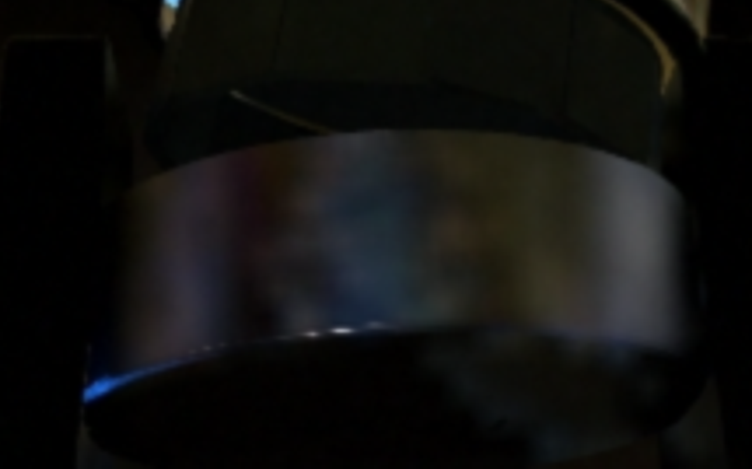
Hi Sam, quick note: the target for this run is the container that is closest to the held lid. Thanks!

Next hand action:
Tilt the held lid's back end 10° to the left, pivoting on its leading end. Shift the held lid 1.9 mm toward the viewer. Then guide it straight on.
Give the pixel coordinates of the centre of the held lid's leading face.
(391, 244)
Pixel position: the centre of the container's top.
(400, 181)
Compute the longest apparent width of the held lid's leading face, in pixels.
609 px
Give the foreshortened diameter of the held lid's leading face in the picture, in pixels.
199 px
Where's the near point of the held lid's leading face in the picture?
(409, 127)
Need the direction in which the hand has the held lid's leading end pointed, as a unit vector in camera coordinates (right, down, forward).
[-0.06, -0.87, 0.50]
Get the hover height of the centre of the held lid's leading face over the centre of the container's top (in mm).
4.1 mm
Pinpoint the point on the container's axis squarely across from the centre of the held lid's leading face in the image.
(392, 235)
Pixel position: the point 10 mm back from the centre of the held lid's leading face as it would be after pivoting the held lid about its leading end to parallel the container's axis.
(370, 382)
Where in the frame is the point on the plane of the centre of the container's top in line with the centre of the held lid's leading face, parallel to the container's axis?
(399, 190)
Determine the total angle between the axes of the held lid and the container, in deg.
10°
